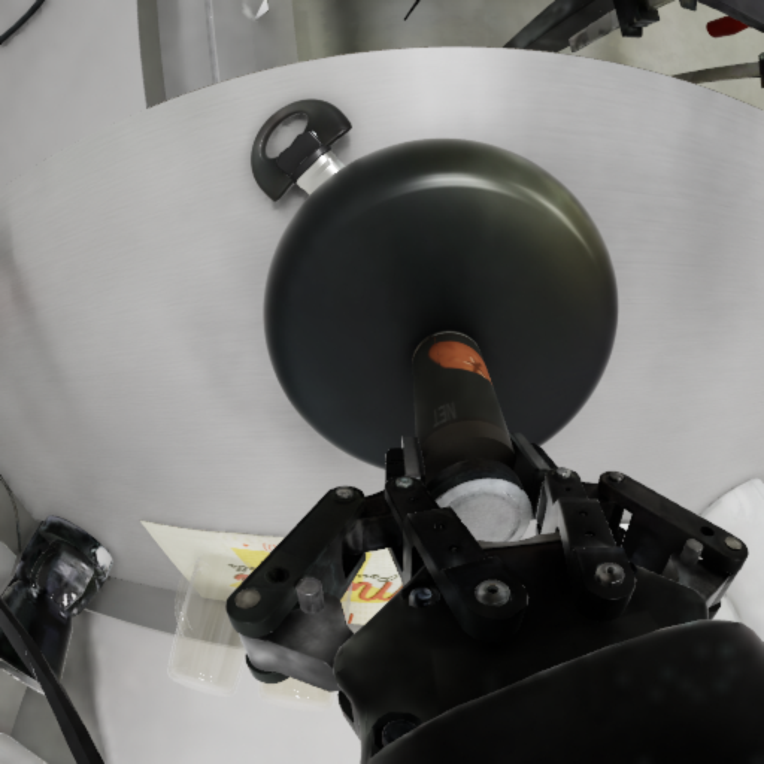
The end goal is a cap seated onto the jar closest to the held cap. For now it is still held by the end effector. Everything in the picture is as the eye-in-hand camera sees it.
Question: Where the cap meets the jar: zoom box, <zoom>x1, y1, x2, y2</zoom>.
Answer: <zoom>390, 400, 580, 590</zoom>
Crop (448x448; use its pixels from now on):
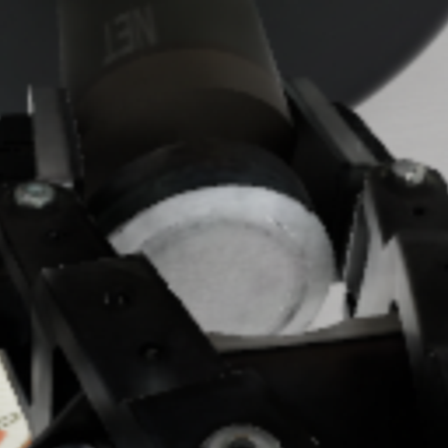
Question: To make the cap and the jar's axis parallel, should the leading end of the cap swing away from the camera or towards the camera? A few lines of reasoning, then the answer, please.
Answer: If it were straight, the cap would be seen about 52° from end-on
It's seen about 42° from end-on
Its tail end leans 52 - 42 = 10° towards the camera, so its leading end points away from the camera
Answer: towards
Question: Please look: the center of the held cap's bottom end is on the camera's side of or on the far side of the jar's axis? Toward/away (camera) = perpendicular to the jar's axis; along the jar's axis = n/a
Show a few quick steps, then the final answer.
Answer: Leading end at (192, 243), jar at (185, 177)
Gap along the axis ≈ 11.6 mm
Pushed straight on, it lands at (183, 191)
Its miss has a component of 13.3 px away from the camera
Scale that way ≈ 3.92 px/mm
Offset = 13.3 / 3.92 = 3.4 mm
Answer: far side
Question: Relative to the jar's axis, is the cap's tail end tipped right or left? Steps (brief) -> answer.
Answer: Leading end at (192, 243)
10 mm back along its center line: (204, 284)
If it were straight, that would be at (200, 293)
The difference has a component of 5.9 px right
At about 6.47 px/mm, that's 5.9 / 6.47 = 0.9 mm
Its tail end leans asin(0.9 / 10) = 5° that way, so its leading end points left
Answer: right
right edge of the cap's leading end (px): (310, 211)
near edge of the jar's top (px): (169, 89)
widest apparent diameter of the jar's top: 238 px
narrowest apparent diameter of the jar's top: 161 px
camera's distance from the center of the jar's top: 15.8 cm
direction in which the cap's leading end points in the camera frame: [-0.01, -0.37, 0.93]
